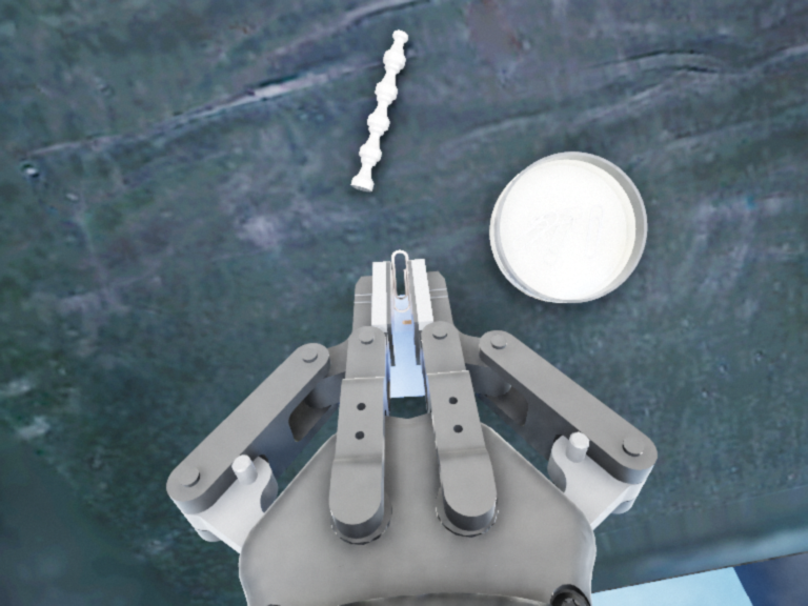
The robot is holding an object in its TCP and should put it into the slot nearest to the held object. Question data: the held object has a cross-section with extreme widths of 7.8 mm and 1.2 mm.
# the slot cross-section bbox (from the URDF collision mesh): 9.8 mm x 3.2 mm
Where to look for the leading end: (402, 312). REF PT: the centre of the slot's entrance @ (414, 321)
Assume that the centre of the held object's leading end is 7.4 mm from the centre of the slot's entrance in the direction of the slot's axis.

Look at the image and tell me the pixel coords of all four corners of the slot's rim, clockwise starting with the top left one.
(402, 320), (425, 319), (426, 323), (403, 324)
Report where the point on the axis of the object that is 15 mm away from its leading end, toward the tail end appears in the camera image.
(400, 280)
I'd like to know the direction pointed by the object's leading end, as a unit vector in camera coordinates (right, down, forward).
[0.06, 0.87, 0.50]
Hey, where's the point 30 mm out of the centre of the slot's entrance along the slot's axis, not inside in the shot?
(412, 259)
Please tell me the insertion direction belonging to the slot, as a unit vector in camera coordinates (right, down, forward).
[0.04, 0.86, 0.51]
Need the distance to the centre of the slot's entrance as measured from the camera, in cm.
21.7 cm
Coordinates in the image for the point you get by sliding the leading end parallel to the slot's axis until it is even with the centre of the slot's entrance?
(403, 327)
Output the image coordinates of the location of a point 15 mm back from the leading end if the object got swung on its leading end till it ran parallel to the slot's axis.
(400, 280)
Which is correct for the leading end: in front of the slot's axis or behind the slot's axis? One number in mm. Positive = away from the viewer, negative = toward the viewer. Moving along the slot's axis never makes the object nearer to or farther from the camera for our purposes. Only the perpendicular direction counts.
-3.8
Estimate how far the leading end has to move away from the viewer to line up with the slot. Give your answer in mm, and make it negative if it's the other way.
+3.8
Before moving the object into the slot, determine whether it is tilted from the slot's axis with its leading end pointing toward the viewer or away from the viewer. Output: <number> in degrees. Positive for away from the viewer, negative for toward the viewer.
-1
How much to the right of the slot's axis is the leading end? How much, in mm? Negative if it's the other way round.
-4.8
